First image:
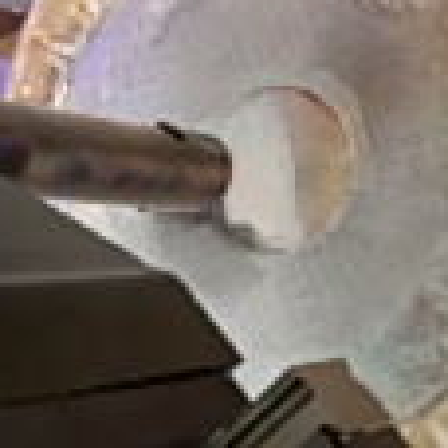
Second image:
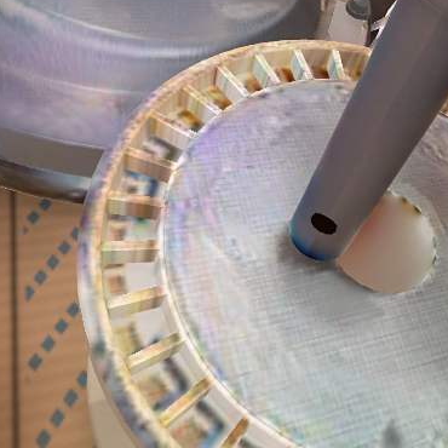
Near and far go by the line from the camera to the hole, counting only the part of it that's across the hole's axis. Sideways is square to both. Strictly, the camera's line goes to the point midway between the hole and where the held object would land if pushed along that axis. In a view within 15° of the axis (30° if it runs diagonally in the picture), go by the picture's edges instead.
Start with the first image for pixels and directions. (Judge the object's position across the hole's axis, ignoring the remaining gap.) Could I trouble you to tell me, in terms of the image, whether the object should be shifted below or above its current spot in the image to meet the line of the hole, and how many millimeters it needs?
Above, 2 mm
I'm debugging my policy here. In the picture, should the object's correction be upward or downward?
Upward
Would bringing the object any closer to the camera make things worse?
No
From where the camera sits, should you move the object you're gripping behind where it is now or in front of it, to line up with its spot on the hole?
In front
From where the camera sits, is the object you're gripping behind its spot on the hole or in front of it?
Behind
